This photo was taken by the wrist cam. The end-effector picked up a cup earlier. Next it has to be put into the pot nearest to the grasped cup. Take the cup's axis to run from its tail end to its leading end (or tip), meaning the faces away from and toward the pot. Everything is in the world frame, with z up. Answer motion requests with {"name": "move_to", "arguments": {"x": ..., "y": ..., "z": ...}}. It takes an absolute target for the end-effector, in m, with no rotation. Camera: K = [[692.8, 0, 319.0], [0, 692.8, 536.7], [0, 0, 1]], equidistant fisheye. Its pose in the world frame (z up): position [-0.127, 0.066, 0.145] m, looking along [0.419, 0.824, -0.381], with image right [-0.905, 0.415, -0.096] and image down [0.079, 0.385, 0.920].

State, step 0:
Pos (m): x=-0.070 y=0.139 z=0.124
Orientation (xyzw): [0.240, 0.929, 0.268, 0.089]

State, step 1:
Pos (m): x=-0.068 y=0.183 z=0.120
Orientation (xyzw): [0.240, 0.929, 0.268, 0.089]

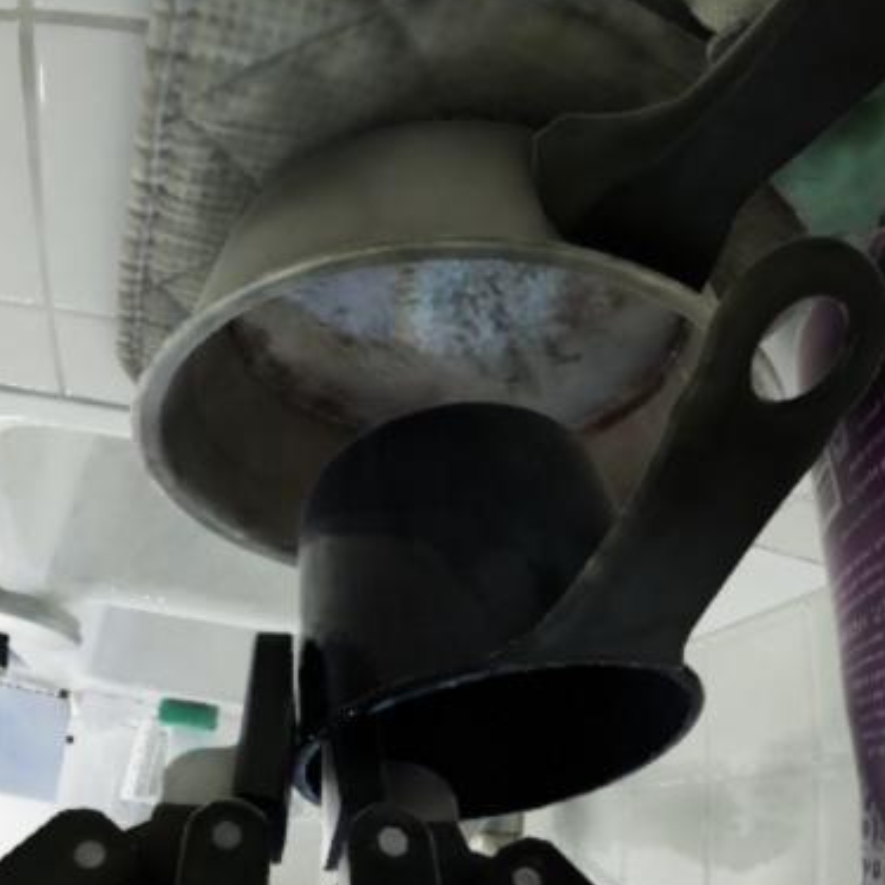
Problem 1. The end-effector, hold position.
{"name": "move_to", "arguments": {"x": -0.068, "y": 0.183, "z": 0.120}}
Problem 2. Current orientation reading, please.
[0.240, 0.929, 0.268, 0.089]
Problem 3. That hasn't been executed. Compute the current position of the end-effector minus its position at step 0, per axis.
x=0.002 y=0.044 z=-0.004
